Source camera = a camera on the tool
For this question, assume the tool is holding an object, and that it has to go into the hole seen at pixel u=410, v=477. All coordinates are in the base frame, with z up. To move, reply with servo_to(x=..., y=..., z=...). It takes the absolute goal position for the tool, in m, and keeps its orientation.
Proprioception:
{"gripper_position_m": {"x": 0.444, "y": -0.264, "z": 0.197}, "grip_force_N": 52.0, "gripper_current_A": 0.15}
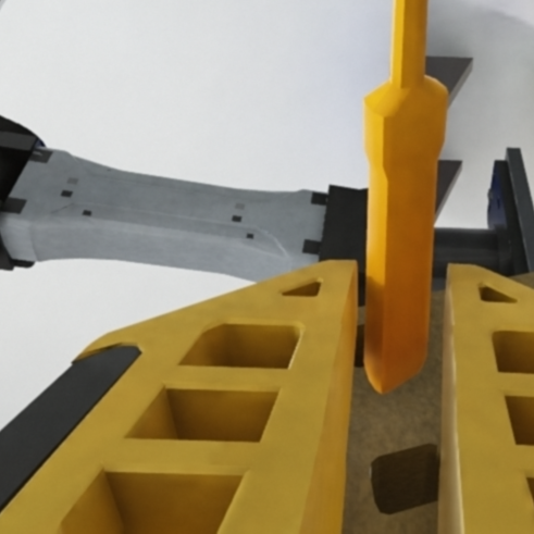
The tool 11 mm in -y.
servo_to(x=0.444, y=-0.275, z=0.197)
